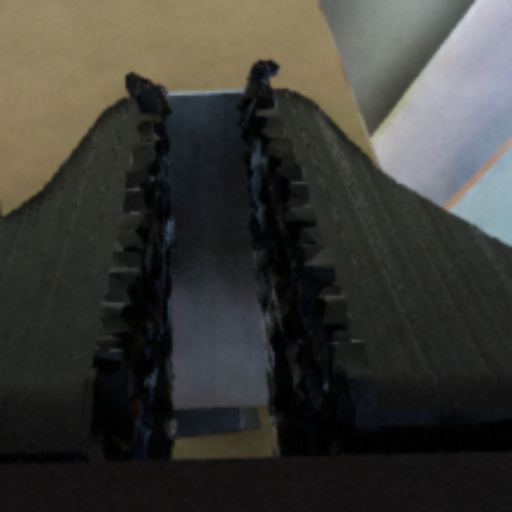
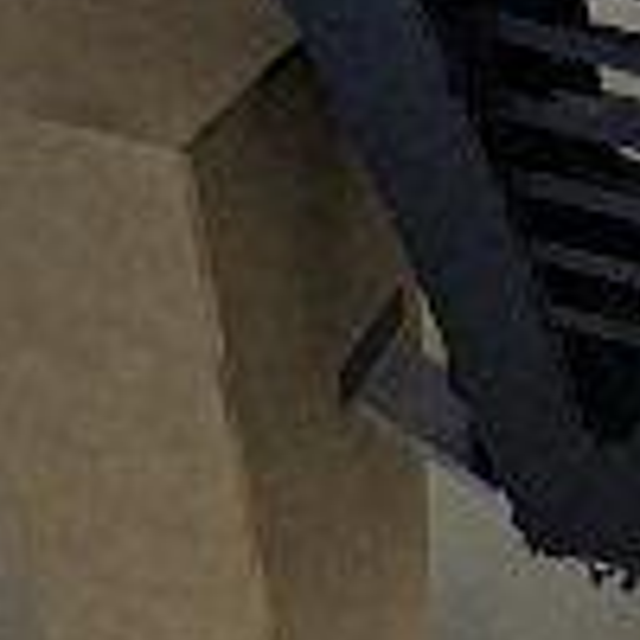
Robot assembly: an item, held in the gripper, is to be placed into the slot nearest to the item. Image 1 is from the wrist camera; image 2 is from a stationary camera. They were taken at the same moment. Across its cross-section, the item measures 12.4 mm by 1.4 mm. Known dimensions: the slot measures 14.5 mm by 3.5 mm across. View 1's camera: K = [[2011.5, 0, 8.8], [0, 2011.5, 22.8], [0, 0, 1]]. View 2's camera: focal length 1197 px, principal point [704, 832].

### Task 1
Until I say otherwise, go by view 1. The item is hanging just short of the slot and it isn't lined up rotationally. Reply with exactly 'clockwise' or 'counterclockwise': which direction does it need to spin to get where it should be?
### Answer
counterclockwise
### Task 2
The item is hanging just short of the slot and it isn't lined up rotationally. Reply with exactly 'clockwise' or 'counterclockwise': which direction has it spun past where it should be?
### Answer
clockwise
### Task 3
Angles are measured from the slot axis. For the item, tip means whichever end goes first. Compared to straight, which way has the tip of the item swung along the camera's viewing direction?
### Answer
Toward the camera
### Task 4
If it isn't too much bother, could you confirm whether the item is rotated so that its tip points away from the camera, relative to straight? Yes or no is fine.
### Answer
No
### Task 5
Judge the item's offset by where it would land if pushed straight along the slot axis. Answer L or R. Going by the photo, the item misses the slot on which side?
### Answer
R
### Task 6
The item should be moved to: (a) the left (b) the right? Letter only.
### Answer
a
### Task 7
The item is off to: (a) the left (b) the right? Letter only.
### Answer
b
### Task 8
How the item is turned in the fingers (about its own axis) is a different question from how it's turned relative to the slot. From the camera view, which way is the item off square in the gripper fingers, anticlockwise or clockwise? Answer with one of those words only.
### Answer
anticlockwise
